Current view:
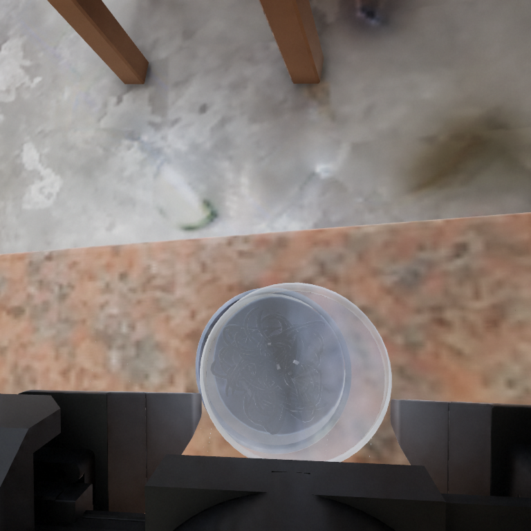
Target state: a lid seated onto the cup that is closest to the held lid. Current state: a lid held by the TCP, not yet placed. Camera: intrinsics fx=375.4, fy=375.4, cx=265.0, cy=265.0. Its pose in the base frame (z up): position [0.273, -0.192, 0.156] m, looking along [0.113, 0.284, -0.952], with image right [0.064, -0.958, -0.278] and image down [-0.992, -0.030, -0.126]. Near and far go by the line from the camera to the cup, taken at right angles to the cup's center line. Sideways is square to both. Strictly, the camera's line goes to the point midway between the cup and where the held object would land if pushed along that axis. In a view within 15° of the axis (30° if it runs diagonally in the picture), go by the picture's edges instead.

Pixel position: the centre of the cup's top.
[268, 368]

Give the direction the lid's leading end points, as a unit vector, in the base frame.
[0.18, 0.19, -0.96]

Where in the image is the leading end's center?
[293, 375]

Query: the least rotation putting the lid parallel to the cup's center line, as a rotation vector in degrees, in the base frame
[-11, 10, 0]

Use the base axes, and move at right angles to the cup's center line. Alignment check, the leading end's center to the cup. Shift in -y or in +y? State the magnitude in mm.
+y, 15.3 mm

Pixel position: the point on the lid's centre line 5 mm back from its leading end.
[293, 379]

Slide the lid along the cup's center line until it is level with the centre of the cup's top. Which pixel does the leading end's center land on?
[299, 370]

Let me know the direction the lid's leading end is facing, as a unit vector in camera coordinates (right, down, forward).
[0.09, -0.06, 0.99]

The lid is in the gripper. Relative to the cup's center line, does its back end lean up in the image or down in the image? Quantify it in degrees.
Down, 14.8 degrees

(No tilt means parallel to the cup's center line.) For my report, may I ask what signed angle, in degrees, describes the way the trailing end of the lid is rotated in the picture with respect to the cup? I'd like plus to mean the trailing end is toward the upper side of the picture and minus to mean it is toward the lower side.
-14.8°

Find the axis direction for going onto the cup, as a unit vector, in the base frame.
[0.00, 0.00, -1.00]

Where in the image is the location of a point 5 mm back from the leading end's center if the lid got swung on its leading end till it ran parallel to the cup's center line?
[291, 376]

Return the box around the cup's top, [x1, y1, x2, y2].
[194, 287, 350, 454]

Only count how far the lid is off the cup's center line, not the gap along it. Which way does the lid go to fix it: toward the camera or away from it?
Away from the camera, 12.8 mm.

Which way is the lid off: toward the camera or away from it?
Toward the camera, 12.8 mm.

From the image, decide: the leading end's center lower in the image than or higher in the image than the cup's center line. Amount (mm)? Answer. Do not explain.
Lower, 8.3 mm

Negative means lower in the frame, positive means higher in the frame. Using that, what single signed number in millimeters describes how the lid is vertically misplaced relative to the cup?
-8.3 mm

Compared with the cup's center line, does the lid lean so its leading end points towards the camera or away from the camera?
Away

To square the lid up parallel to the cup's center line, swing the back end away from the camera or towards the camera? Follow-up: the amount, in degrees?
Away, 3.5 degrees
